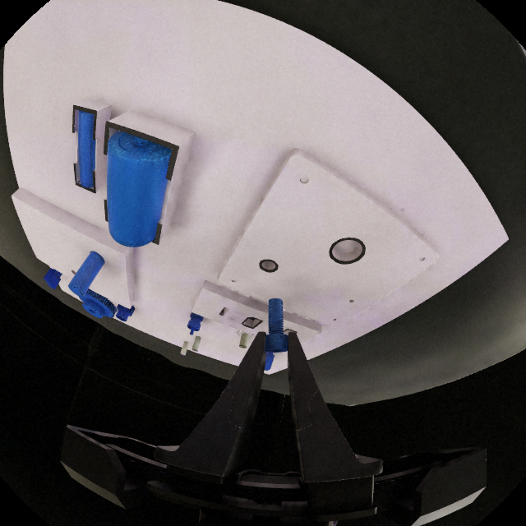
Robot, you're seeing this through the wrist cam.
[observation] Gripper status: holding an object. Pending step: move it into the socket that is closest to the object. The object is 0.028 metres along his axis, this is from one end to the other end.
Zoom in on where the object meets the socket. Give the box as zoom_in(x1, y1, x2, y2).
zoom_in(210, 230, 350, 370)
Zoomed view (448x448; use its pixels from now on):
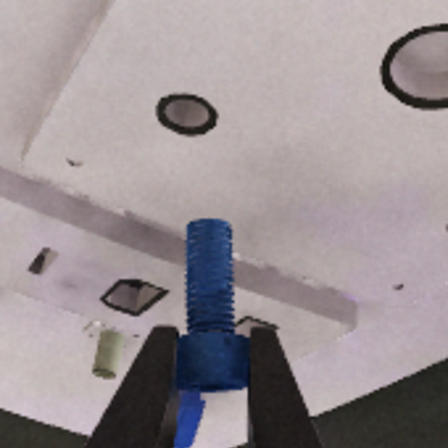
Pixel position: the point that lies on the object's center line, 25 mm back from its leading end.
(211, 368)
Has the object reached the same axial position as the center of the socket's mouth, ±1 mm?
no
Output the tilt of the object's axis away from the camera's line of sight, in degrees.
68.6 degrees
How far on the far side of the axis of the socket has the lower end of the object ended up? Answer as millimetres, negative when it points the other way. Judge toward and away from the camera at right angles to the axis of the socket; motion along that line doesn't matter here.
-0.9
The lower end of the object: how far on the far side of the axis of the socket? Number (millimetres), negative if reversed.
-0.9
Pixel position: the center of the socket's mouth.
(186, 115)
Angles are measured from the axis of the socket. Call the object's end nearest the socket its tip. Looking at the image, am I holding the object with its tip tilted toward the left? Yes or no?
Yes
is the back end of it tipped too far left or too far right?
right
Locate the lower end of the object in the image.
(209, 226)
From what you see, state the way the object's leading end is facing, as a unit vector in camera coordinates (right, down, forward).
[0.00, -0.86, 0.51]
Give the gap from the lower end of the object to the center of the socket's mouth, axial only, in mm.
25.2 mm
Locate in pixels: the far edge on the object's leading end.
(206, 235)
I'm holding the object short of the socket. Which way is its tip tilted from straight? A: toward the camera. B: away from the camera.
A
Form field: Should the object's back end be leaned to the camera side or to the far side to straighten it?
The back end should be leaned 10.4° to the camera side.
